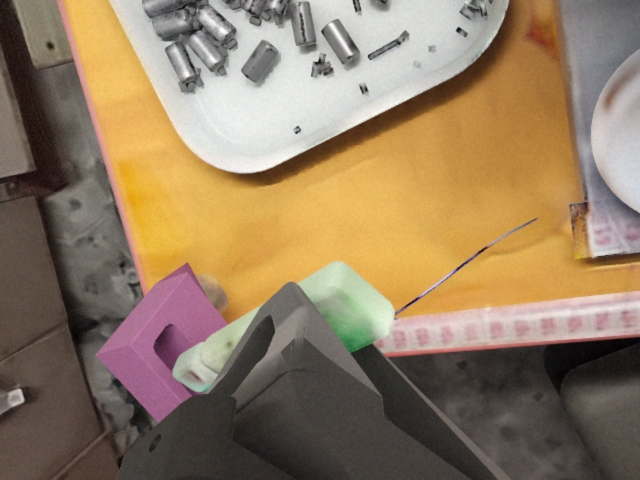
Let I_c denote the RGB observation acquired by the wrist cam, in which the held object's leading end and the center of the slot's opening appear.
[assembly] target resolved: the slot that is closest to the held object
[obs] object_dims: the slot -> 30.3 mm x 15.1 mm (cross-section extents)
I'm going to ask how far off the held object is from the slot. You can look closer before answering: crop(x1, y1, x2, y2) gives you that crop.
crop(110, 120, 470, 480)
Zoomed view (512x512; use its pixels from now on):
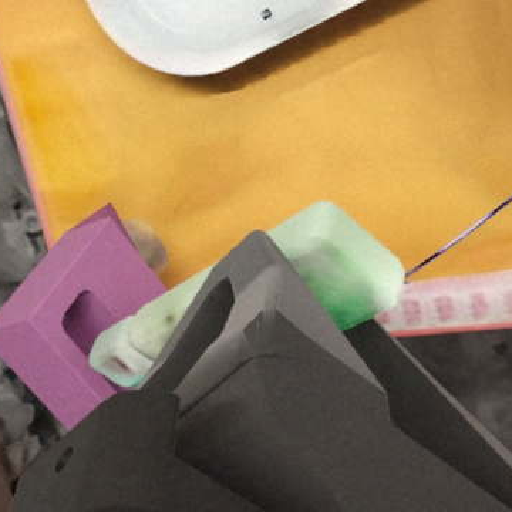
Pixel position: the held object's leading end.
(127, 374)
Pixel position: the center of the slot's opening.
(107, 344)
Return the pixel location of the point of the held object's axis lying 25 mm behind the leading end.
(186, 342)
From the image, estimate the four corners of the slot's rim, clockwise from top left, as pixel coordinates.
(86, 283), (152, 362), (127, 405), (56, 323)
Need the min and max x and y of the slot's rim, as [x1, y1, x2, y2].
[56, 283, 152, 405]
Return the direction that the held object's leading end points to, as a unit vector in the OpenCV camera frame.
[-0.69, 0.44, 0.58]
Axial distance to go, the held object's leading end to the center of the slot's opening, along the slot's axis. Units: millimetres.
6.7 mm
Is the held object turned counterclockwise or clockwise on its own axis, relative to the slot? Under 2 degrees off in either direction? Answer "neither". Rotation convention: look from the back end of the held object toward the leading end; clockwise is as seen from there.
Counterclockwise
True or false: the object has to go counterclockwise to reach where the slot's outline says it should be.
False.
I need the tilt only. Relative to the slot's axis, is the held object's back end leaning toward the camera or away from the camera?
Toward
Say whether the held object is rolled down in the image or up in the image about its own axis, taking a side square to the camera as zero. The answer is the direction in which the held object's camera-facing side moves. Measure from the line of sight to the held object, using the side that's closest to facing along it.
Down
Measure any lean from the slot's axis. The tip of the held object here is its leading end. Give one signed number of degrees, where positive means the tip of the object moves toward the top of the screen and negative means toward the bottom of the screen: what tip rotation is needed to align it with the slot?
10
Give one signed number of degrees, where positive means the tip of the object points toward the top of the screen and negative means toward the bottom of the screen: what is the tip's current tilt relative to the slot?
-10
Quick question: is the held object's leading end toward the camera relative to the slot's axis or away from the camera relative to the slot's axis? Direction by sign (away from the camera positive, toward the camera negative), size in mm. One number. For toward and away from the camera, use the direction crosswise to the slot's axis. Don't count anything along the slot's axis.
-1.3
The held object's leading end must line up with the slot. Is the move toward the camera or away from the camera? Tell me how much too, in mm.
1.3 mm away
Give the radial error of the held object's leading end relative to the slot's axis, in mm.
8.8
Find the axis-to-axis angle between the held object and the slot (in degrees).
12
